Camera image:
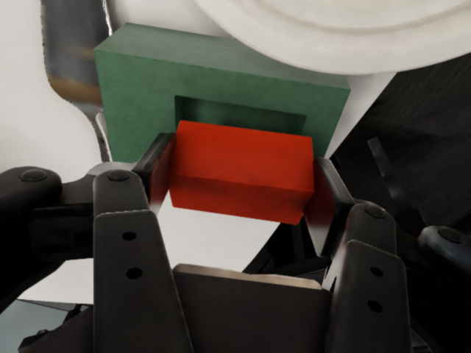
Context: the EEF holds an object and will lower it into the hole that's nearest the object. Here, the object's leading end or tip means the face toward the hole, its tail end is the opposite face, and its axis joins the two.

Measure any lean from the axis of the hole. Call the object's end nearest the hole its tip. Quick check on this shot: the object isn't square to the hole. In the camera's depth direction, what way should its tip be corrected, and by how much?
Away from the camera, 13°
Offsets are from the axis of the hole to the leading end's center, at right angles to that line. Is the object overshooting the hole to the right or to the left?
right
